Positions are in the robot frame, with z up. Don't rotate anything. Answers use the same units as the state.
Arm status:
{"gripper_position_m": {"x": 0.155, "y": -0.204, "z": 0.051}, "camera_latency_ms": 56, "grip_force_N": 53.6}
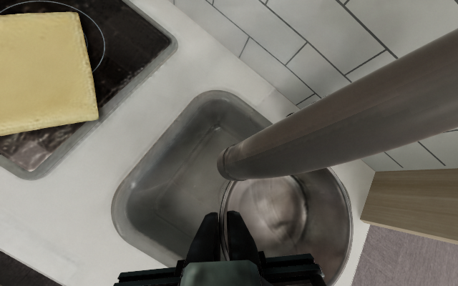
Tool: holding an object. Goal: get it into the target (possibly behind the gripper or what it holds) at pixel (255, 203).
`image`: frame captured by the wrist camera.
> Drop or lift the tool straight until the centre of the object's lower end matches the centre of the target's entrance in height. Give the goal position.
{"x": 0.155, "y": -0.204, "z": 0.045}
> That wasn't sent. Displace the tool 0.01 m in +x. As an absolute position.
{"x": 0.165, "y": -0.204, "z": 0.051}
